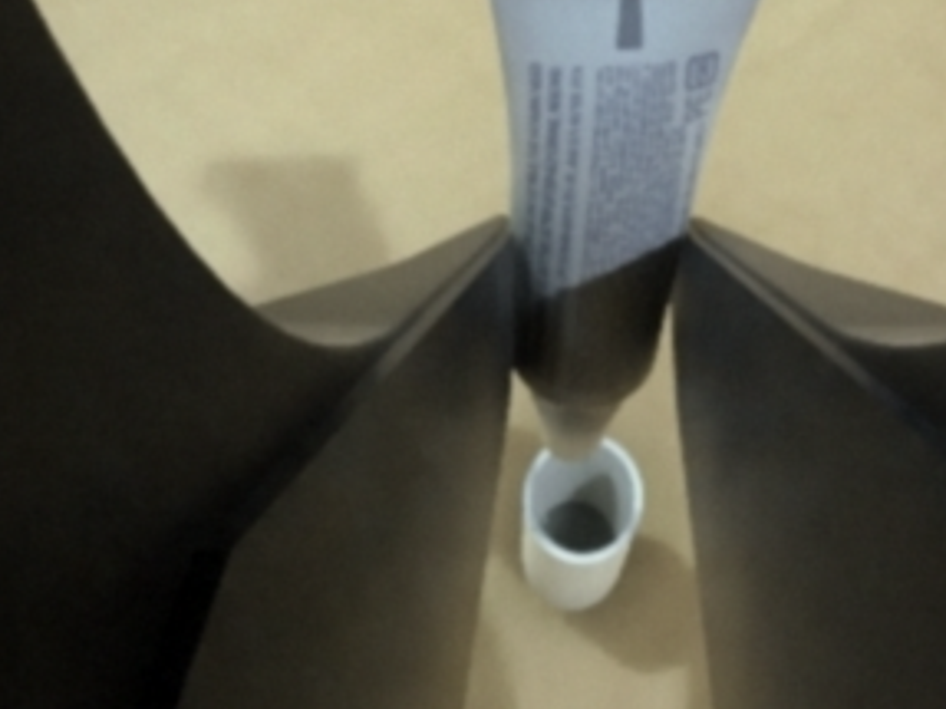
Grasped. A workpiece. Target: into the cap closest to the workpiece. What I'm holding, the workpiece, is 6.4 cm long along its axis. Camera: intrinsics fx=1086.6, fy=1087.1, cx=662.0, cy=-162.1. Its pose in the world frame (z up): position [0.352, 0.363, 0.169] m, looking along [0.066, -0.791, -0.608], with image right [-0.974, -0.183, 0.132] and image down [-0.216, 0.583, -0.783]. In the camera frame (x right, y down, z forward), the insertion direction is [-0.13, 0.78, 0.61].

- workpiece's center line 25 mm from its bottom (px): (592, 282)
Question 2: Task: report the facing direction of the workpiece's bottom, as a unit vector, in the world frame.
[-0.04, 0.17, -0.98]
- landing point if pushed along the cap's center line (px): (558, 511)
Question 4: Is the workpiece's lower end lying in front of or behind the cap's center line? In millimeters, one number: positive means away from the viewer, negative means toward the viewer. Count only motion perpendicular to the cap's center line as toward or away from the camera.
-2
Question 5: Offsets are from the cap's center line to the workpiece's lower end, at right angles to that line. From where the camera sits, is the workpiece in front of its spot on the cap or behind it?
in front
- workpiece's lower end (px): (572, 436)
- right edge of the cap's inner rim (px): (633, 506)
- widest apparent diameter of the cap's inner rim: 112 px
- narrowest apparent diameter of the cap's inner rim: 101 px
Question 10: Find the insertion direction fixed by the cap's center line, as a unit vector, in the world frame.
[0.00, 0.00, -1.00]
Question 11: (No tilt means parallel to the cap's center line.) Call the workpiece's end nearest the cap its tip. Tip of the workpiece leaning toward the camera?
Yes
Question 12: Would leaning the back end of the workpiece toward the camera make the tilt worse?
No
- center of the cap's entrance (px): (583, 495)
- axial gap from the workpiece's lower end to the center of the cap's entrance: 21 mm
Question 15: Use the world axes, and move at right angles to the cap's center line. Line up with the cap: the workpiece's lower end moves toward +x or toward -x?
-x
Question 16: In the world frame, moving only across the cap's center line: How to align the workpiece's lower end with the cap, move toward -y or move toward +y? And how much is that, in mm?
2 mm -y
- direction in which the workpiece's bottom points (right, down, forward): [-0.12, 0.88, 0.46]
